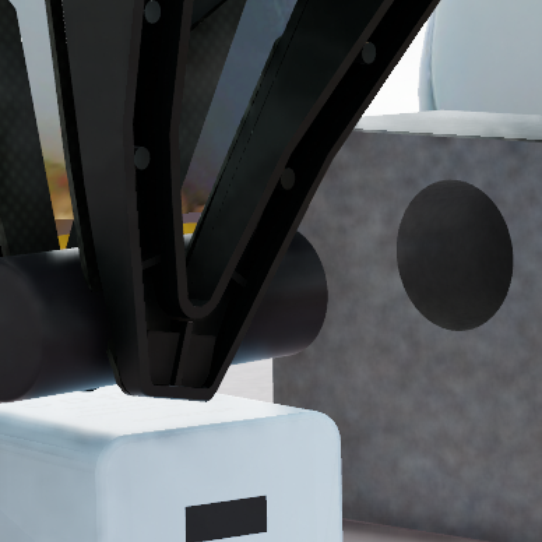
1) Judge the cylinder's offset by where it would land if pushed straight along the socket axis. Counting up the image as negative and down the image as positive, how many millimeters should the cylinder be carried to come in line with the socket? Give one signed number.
-1.4 mm
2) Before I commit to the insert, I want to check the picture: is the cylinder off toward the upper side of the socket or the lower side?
It's off toward the lower side in the picture.
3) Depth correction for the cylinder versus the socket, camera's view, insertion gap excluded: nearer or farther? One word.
nearer
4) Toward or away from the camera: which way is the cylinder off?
Away from the camera
